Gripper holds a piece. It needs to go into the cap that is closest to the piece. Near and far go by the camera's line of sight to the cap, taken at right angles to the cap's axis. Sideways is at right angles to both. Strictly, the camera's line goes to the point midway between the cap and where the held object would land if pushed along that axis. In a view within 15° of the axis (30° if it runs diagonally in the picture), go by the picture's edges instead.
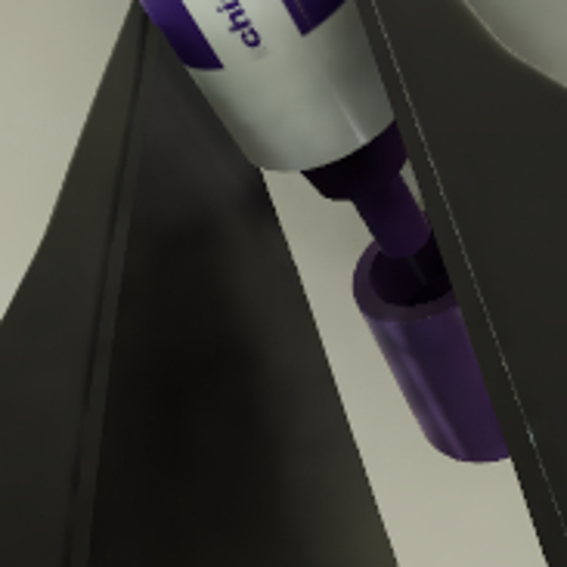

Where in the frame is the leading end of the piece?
[413, 251]
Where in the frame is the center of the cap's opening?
[421, 261]
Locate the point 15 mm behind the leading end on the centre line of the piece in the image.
[346, 137]
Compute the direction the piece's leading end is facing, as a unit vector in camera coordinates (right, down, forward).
[0.35, 0.64, 0.68]
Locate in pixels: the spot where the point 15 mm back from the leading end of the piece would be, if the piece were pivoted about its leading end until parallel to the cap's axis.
[348, 133]
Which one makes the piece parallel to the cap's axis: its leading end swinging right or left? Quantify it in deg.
0.9° left
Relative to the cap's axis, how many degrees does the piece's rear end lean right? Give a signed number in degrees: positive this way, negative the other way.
-0.9
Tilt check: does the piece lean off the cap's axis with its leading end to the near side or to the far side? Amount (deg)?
1.4° to the far side
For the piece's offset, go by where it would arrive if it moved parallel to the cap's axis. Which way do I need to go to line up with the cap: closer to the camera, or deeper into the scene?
Deeper into the scene.
